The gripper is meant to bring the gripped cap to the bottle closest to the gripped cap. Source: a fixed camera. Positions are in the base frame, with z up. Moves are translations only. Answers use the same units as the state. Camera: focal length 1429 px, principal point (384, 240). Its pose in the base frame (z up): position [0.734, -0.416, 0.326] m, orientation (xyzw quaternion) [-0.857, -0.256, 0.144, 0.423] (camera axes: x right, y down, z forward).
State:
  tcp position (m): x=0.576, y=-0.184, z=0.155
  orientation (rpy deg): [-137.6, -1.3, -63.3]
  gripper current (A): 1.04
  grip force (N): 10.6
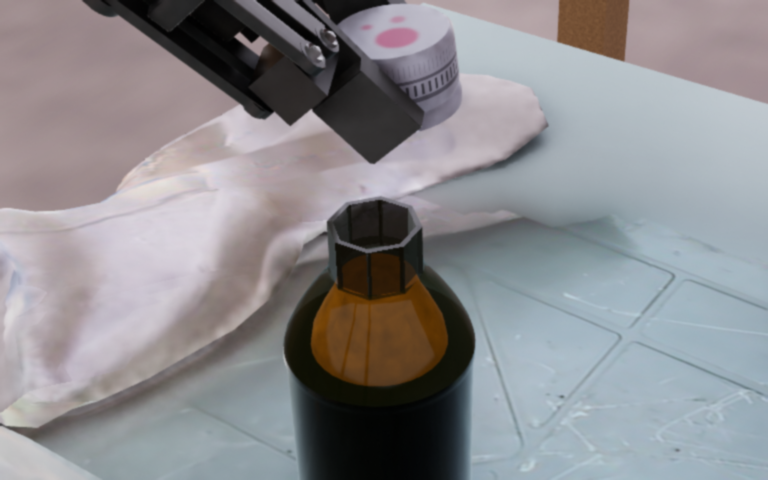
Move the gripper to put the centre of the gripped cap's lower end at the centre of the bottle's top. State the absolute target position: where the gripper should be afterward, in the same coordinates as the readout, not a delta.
x=0.568, y=-0.186, z=0.119

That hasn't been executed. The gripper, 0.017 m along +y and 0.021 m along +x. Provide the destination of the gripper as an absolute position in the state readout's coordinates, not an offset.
x=0.597, y=-0.167, z=0.155
